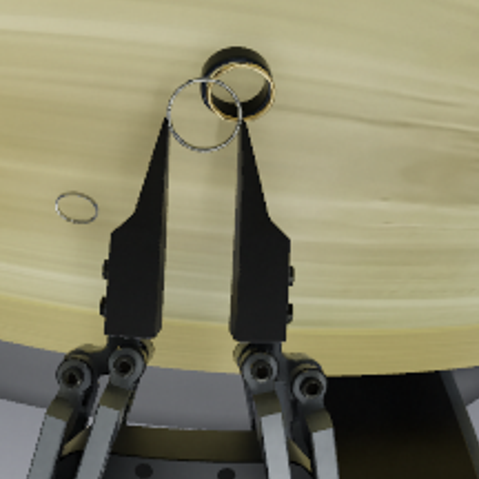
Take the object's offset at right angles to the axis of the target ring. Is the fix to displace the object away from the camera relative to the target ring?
Yes
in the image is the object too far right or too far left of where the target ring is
too far left
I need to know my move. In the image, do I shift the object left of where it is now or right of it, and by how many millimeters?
Right of it, 11.3 mm
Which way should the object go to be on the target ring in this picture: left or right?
right
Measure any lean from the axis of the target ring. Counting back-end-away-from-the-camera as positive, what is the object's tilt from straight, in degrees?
-25 degrees
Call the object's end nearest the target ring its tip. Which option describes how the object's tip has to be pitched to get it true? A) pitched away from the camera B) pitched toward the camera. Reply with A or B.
B
